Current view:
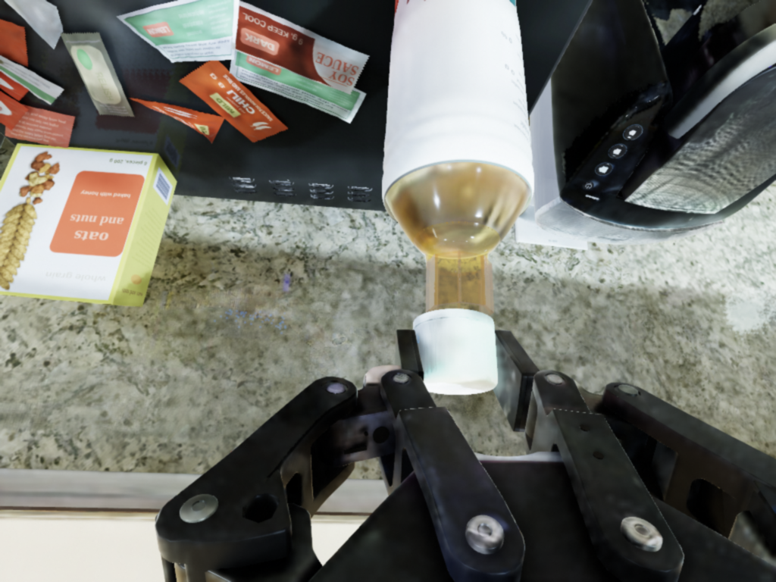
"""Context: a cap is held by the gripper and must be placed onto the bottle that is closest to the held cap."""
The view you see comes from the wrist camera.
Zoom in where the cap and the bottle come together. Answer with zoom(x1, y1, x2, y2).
zoom(370, 260, 500, 390)
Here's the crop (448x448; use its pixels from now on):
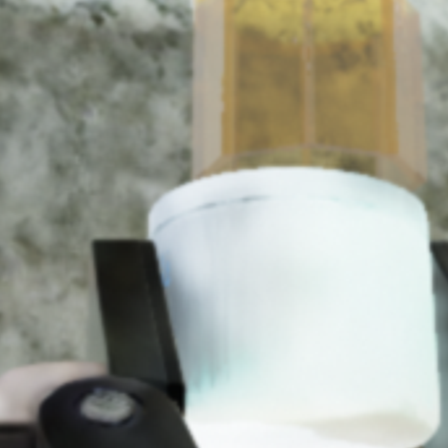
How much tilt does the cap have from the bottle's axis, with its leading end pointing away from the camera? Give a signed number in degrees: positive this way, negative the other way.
6.0
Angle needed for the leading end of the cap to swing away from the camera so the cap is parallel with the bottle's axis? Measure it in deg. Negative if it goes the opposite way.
-6.0
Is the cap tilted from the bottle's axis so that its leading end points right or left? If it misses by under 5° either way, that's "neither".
neither
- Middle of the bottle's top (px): (307, 182)
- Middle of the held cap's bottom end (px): (285, 220)
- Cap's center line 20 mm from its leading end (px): (287, 391)
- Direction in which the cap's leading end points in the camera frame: [0.06, -0.89, 0.45]
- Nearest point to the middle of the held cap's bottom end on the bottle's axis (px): (308, 220)
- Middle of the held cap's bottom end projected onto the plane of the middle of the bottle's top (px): (284, 182)
